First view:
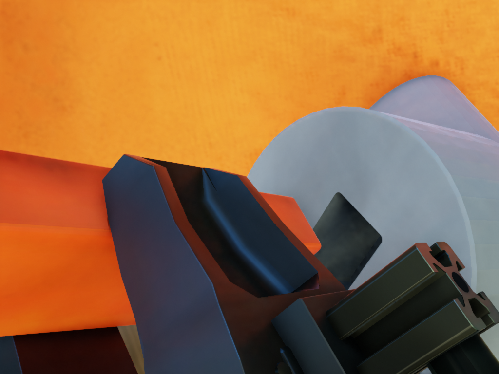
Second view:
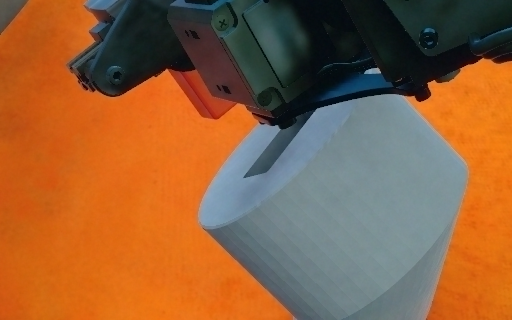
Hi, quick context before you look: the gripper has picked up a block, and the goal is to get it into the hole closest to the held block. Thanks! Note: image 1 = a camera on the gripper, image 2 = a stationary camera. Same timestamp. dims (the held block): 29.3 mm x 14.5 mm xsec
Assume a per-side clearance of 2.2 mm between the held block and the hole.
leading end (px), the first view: (267, 257)
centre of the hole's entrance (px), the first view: (326, 263)
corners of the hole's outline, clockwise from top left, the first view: (337, 189), (384, 238), (315, 335), (277, 284)
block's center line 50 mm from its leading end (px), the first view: (87, 252)
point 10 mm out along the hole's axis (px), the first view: (299, 264)
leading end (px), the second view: (241, 94)
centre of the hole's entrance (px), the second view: (281, 140)
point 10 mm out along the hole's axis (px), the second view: (262, 120)
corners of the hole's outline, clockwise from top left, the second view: (295, 110), (322, 101), (267, 172), (241, 178)
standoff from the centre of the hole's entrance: 21 mm
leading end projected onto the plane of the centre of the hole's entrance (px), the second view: (283, 137)
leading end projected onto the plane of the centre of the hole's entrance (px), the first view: (328, 256)
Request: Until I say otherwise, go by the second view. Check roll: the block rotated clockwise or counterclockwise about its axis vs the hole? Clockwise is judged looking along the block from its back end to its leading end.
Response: clockwise
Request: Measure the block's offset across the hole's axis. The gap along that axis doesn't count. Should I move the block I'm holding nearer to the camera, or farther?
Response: I should move it nearer.
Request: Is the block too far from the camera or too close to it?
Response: Too far from the camera, by 1 mm.
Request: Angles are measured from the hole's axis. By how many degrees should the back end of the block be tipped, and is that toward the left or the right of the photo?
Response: 9.2°, toward the left.
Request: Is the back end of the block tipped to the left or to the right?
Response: right
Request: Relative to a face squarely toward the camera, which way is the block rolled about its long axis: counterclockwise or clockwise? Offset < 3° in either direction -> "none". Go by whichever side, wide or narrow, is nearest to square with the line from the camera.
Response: counterclockwise
